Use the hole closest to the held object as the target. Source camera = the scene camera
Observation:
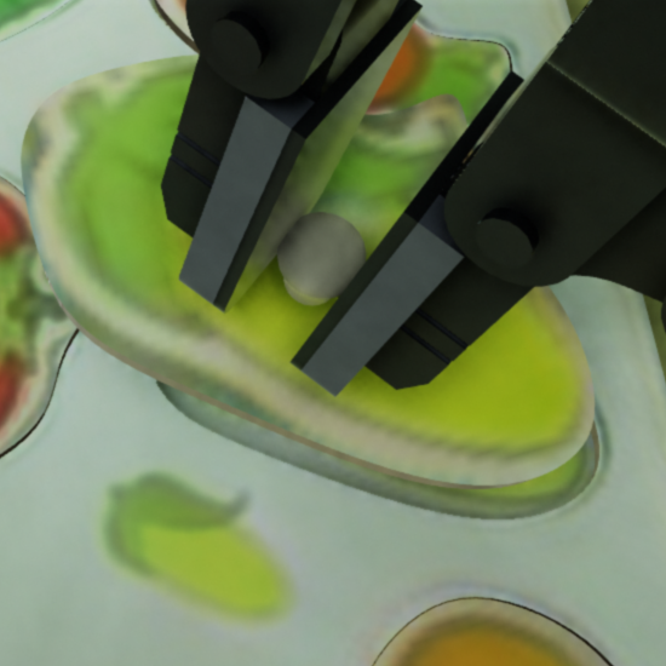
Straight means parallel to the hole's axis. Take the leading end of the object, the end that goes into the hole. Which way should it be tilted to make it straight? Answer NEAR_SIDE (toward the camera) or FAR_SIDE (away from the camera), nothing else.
NEAR_SIDE

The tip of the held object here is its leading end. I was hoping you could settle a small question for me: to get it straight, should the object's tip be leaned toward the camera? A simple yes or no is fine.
Yes

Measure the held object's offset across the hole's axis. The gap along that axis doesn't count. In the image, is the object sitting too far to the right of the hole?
No

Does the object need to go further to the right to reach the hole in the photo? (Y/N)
Y

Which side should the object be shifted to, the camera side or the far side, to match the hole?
The far side, 4 mm.

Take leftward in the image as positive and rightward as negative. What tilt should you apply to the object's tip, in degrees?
-9.9°

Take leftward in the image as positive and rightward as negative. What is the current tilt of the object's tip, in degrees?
9.9°
